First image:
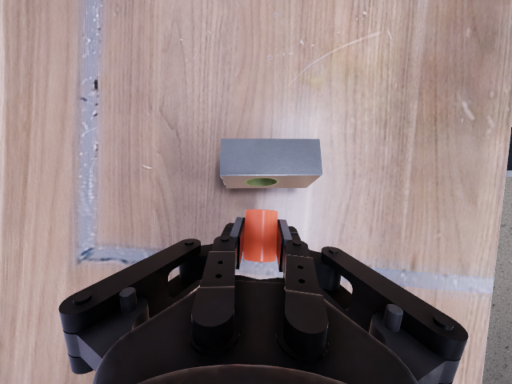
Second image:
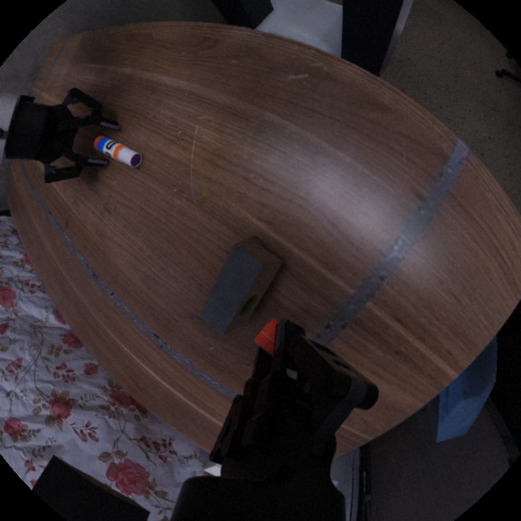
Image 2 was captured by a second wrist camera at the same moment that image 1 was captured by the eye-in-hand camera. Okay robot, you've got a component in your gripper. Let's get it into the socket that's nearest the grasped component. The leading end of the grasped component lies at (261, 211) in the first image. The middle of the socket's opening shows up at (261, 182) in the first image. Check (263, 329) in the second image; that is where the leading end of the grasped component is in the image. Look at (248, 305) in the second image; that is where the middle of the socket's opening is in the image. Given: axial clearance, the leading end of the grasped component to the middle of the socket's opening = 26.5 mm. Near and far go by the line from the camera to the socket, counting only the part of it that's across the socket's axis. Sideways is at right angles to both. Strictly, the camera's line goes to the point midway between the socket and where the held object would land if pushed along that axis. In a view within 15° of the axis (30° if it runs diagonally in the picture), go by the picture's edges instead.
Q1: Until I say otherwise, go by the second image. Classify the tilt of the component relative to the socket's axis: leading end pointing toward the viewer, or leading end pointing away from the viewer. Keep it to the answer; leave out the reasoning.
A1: Toward
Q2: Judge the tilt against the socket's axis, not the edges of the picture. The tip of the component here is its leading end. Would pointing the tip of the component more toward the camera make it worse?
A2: Yes
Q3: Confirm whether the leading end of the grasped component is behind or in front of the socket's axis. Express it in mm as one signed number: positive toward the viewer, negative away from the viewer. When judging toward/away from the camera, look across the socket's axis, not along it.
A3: 11
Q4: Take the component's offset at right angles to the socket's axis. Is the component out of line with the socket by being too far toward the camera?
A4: Yes
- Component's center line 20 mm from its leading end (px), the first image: (260, 237)
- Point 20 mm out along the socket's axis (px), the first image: (262, 205)
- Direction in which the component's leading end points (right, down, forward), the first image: [0.05, -0.98, 0.18]
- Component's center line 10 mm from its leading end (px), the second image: (272, 337)
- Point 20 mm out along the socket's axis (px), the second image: (265, 318)
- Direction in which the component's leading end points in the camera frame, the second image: [-0.74, -0.60, 0.31]
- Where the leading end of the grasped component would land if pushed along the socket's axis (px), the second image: (240, 310)
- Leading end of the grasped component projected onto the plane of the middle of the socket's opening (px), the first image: (261, 177)
